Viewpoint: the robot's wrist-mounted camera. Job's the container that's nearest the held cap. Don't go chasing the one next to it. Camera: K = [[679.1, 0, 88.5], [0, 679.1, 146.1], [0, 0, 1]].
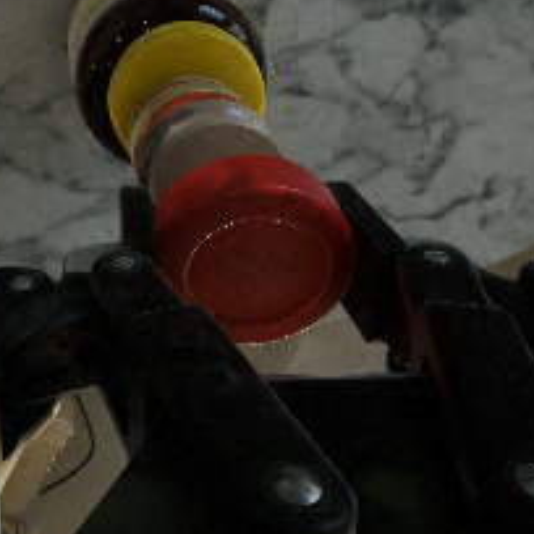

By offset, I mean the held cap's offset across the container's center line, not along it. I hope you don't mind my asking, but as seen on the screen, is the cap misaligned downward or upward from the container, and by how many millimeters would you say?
Upward, 5 mm

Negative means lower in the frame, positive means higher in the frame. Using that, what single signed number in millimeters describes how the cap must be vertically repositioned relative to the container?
-5 mm

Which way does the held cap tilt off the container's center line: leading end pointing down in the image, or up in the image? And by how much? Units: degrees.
12.7° up

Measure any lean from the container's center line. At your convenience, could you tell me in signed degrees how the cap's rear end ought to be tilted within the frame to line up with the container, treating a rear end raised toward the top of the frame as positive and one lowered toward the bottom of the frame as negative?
+12.7°

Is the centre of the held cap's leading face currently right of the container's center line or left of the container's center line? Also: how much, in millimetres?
5 mm left

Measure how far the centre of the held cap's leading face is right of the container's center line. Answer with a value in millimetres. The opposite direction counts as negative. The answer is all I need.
-5

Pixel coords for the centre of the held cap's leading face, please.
x=241, y=235

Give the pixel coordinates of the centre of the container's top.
x=221, y=189

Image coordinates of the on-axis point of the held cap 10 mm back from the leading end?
x=250, y=263

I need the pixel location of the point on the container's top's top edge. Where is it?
x=225, y=122

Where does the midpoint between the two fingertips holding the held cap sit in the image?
x=229, y=215

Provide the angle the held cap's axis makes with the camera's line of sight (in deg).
39.3

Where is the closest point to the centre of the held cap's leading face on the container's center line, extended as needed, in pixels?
x=262, y=252

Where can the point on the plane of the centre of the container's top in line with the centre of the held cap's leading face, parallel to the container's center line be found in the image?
x=204, y=175
